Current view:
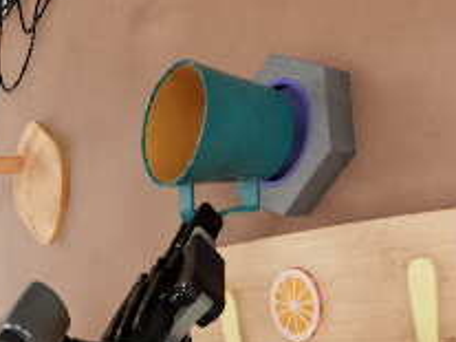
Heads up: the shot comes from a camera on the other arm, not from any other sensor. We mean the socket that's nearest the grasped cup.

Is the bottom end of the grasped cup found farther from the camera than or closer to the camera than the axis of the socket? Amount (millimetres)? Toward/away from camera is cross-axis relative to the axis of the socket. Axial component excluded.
Hard to tell from this view: probably between 1.0 mm closer and 11.0 mm farther. I'd look again from closer, or from another side.

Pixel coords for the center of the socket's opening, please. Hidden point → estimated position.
[273, 132]

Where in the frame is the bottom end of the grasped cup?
[265, 135]

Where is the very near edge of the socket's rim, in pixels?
[306, 136]

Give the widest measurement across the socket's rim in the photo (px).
100 px

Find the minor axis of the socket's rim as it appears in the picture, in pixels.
61 px

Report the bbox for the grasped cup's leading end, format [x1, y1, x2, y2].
[238, 90, 296, 180]

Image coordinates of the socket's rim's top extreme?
[284, 83]

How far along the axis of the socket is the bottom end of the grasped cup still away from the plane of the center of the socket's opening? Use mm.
Can't tell exactly at this size: roughly 0 to 26 mm. A closer look would help.

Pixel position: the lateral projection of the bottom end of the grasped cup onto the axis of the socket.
[271, 132]
